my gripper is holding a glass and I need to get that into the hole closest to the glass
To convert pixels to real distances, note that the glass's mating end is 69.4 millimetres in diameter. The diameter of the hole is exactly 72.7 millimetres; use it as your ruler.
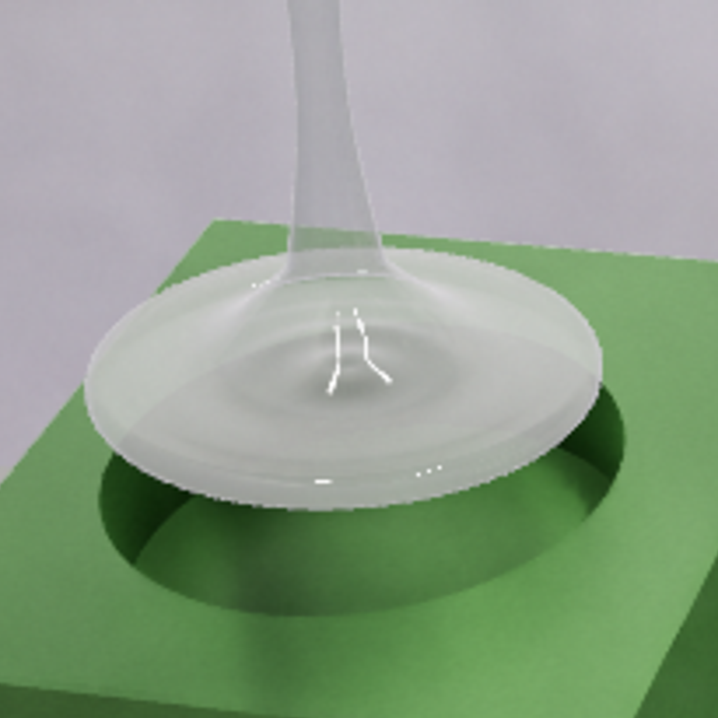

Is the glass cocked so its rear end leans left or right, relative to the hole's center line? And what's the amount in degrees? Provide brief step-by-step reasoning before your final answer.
Leading end at x=347, y=387
30 mm back along its center line: x=329, y=185
If it were straight, that would be at x=310, y=192
The difference has a component of 20.2 px right
At about 7.7 px/mm, that's 20.2 / 7.7 = 2.6 mm
Its rear end leans asin(2.6 / 30) = 5° that way, so its leading end points left
=> right, 5 degrees
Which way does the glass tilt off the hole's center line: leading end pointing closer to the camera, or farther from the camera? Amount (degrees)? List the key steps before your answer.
Leading end at x=347, y=387
30 mm back along its center line: x=329, y=185
If it were straight, that would be at x=310, y=192
The difference has a component of 5.8 px farther from the camera
At about 3.66 px/mm, that's 5.8 / 3.66 = 1.6 mm
Its rear end leans asin(1.6 / 30) = 3° that way, so its leading end points closer to the camera
=> closer, 3 degrees
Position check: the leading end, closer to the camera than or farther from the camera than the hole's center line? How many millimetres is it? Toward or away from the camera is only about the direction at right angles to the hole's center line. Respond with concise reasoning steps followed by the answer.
Leading end at x=347, y=387, hole at x=363, y=461
Gap along the axis ≈ 11.7 mm
Pushed straight in, it lands at x=361, y=459
Its miss has a component of 2.4 px farther from the camera
Scale that way ≈ 3.9 px/mm
Offset = 2.4 / 3.9 = 0.6 mm
=> farther, 0.6 mm
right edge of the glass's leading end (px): x=599, y=365
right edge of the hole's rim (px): x=622, y=417
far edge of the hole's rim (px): x=338, y=329
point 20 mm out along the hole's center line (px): x=339, y=337
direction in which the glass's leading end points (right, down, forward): [-0.02, 0.81, 0.58]
